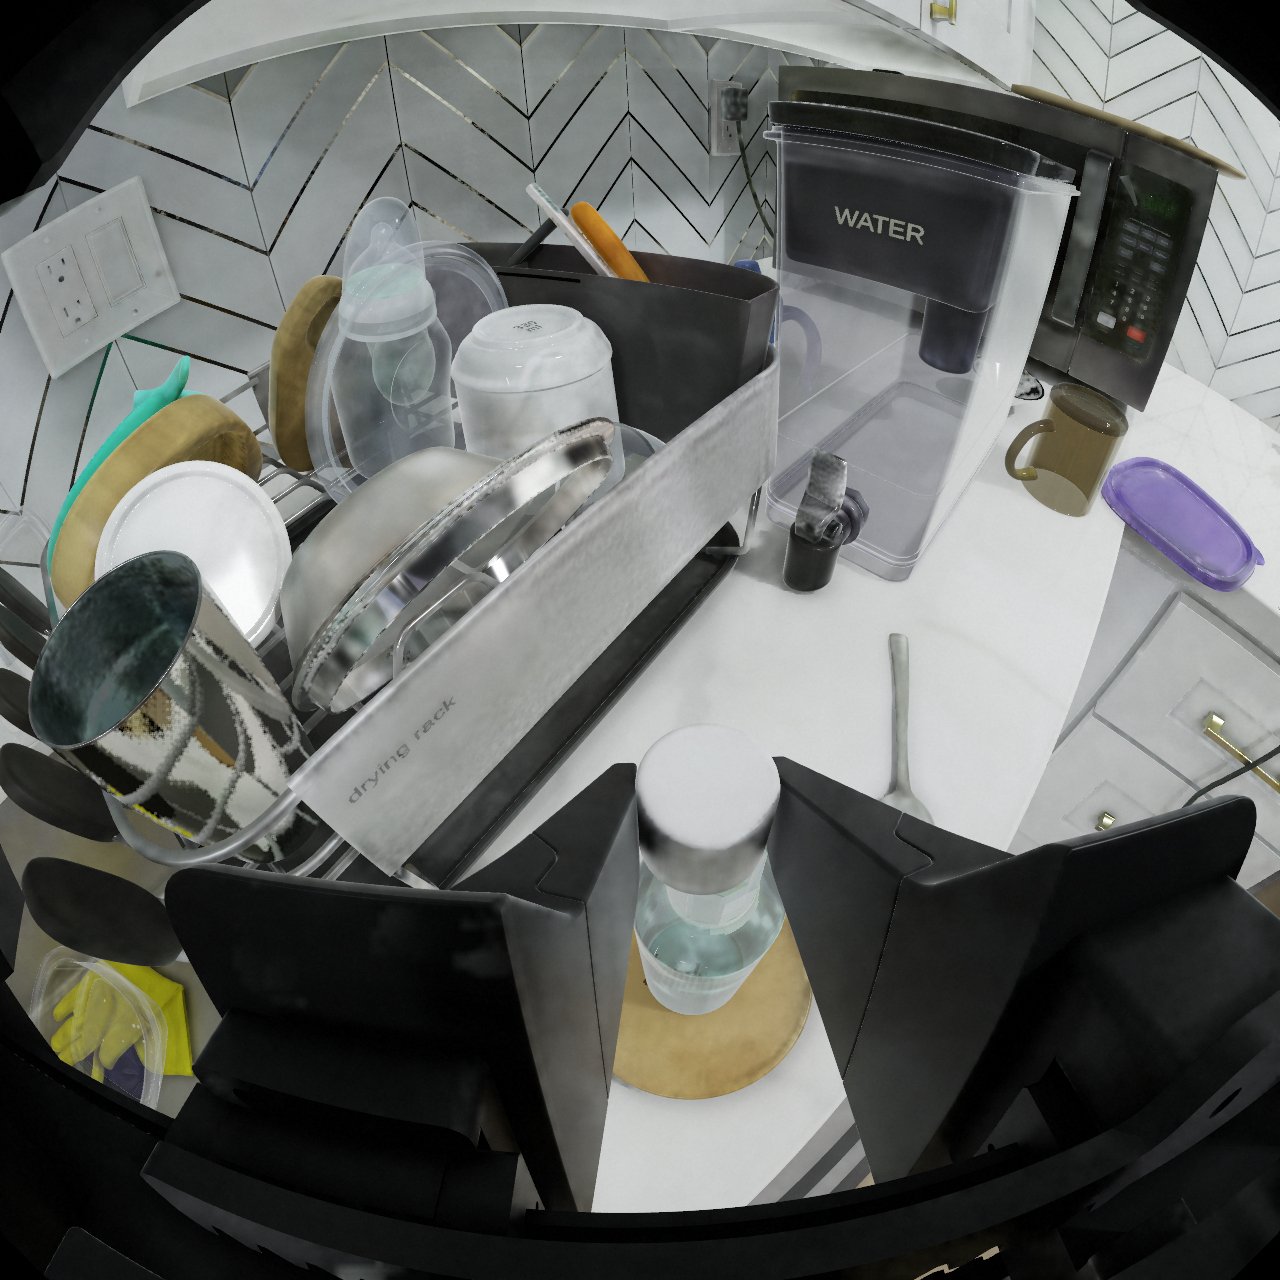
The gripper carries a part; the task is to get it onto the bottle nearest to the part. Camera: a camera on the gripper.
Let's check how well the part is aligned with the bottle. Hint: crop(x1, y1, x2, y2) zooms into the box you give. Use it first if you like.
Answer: crop(590, 720, 840, 970)
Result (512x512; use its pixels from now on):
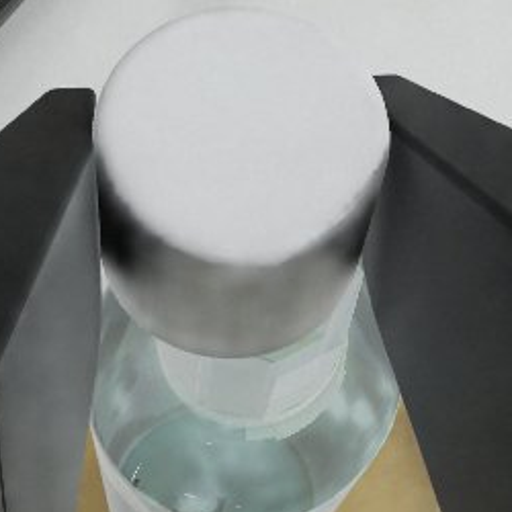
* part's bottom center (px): [229, 239]
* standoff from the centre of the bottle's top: 3.5 mm
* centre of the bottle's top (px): [265, 283]
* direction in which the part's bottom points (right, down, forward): [0.04, 0.69, 0.73]
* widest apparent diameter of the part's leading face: 258 px
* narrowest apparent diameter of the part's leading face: 230 px
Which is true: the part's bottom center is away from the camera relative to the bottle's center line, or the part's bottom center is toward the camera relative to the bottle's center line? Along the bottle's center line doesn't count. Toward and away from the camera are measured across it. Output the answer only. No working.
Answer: away
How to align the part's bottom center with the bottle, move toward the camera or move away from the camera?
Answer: toward
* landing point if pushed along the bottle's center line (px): [227, 253]
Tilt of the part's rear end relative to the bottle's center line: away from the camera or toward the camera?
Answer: away
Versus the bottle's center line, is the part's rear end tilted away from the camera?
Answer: yes
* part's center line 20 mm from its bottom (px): [241, 129]
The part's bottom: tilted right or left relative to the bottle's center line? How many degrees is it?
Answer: right, 1°
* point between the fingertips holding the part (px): [203, 141]
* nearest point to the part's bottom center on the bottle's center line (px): [268, 270]
